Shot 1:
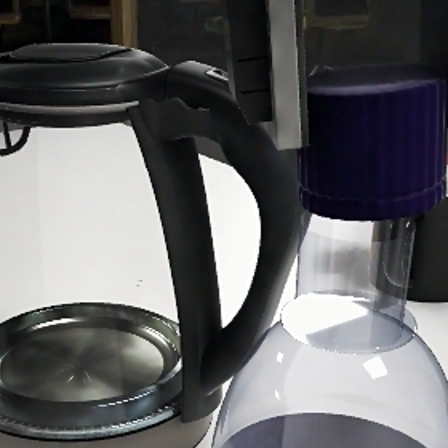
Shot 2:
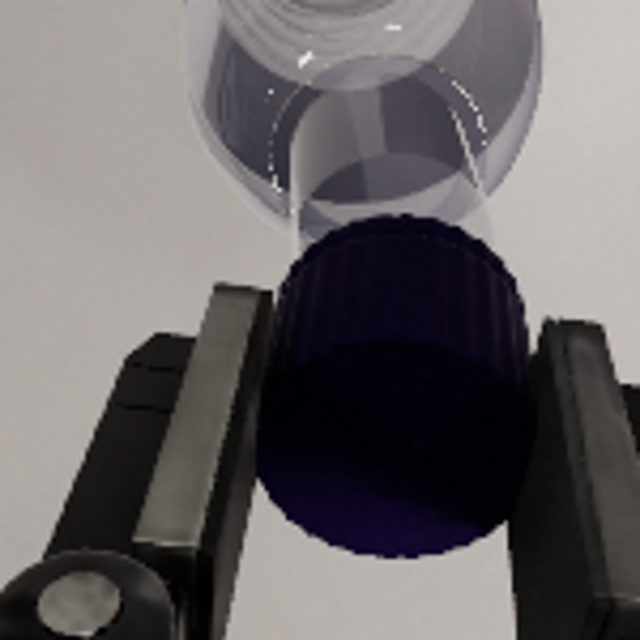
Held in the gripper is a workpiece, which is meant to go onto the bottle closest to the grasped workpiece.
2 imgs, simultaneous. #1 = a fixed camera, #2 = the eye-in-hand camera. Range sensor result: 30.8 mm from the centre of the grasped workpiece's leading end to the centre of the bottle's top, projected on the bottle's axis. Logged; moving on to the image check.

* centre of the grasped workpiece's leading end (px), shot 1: [370, 197]
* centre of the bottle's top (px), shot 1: [347, 317]
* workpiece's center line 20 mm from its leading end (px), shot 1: [369, 102]
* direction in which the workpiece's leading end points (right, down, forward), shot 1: [0.13, 0.89, 0.43]
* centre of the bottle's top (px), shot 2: [379, 162]
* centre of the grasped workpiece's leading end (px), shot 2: [399, 320]
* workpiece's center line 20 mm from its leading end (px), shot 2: [395, 427]
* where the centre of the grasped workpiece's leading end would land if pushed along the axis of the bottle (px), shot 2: [379, 200]
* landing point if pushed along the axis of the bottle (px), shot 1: [357, 328]
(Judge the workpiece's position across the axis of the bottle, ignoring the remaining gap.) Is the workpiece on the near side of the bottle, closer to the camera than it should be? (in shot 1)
Yes
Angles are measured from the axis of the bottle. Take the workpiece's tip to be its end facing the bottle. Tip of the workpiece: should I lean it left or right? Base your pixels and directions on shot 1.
Left.
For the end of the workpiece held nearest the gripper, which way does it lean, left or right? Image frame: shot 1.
left
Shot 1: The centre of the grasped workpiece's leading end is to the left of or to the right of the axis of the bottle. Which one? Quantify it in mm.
right, 2.4 mm
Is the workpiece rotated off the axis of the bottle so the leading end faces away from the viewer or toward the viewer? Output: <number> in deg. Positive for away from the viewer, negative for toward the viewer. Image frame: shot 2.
+2
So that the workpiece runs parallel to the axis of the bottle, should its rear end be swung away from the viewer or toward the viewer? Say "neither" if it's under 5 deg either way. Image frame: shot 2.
neither
